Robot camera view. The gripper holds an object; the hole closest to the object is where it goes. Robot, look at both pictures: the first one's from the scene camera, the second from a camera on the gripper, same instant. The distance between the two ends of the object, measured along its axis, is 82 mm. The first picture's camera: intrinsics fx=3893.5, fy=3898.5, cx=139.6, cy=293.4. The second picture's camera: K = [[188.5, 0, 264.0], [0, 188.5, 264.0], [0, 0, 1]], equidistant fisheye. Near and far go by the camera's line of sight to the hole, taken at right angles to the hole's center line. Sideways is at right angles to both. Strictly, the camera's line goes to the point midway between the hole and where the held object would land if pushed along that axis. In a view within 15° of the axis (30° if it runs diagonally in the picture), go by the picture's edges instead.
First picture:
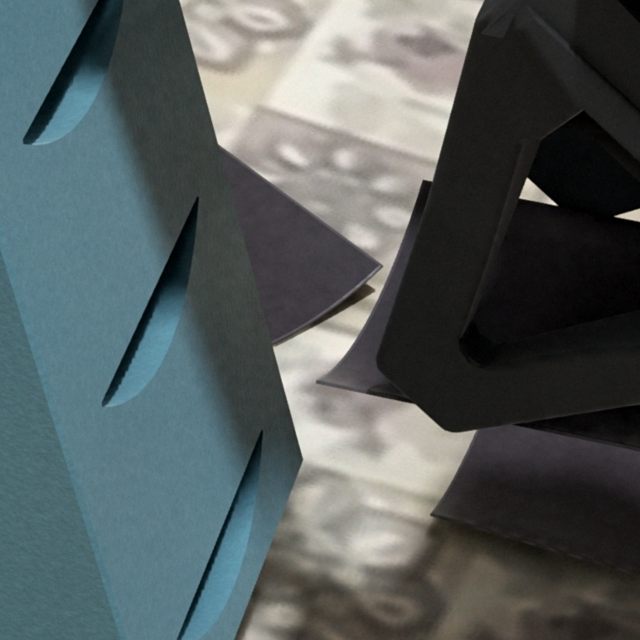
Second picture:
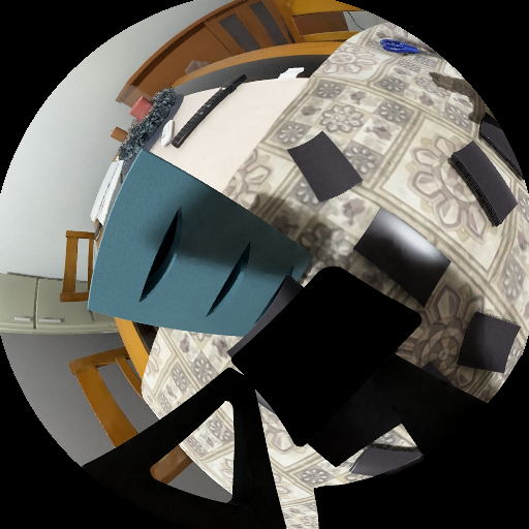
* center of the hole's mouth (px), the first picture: [159, 323]
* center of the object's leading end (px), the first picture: [370, 296]
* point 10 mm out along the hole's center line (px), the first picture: [225, 319]
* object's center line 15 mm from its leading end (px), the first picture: [474, 317]
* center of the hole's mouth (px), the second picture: [232, 283]
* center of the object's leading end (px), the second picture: [258, 317]
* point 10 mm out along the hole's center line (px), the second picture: [239, 293]
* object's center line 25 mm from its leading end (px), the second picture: [295, 358]
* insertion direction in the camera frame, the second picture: [-0.53, -0.46, 0.72]
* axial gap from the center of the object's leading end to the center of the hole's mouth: 31.6 mm
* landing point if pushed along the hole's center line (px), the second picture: [230, 282]
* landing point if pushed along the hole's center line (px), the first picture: [157, 309]
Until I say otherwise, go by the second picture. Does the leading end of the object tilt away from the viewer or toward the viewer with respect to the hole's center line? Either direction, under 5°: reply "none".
toward
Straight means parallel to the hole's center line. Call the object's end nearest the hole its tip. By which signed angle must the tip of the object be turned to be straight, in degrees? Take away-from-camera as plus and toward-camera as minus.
+15°
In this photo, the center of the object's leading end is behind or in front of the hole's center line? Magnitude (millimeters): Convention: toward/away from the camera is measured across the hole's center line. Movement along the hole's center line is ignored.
in front, 2.0 mm
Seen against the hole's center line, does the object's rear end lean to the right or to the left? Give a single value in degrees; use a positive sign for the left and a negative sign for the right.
-3
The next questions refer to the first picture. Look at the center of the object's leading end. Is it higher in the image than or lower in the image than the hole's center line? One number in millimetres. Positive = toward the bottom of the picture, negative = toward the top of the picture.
-1.9
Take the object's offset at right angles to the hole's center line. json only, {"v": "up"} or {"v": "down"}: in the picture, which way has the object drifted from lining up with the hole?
{"v": "up"}
